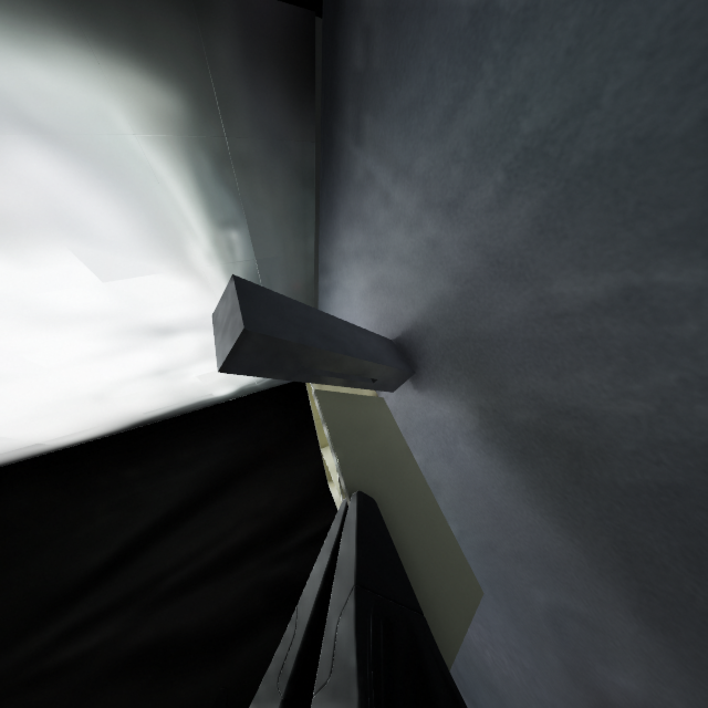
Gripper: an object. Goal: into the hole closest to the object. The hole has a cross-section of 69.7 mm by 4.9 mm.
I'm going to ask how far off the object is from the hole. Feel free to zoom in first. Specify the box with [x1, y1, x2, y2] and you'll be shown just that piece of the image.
[220, 300, 610, 690]
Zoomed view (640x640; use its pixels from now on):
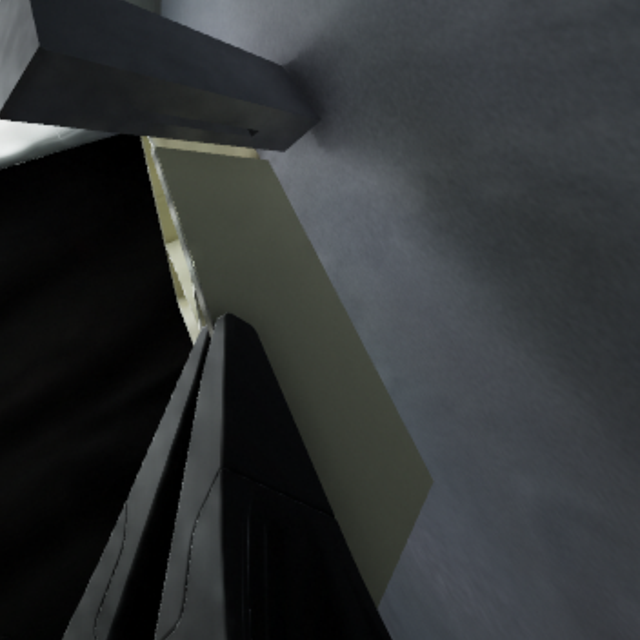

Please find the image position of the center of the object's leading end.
[218, 155]

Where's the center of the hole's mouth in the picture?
[203, 125]

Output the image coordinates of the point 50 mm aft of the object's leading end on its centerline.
[274, 286]

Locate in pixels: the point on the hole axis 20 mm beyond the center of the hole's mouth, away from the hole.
[224, 167]

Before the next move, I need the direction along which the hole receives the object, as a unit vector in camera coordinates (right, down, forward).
[-0.41, -0.72, 0.56]

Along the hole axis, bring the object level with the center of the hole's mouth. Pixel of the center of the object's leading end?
[206, 132]

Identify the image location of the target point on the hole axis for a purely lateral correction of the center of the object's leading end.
[214, 148]

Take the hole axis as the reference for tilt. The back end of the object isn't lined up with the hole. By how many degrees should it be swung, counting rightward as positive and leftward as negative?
+2.8°

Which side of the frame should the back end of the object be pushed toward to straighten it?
Right

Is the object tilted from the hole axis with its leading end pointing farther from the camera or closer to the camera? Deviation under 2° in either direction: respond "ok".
ok

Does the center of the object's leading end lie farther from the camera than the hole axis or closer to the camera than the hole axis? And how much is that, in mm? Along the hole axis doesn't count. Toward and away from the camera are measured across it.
farther, 6 mm

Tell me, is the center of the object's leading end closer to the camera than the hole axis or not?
no
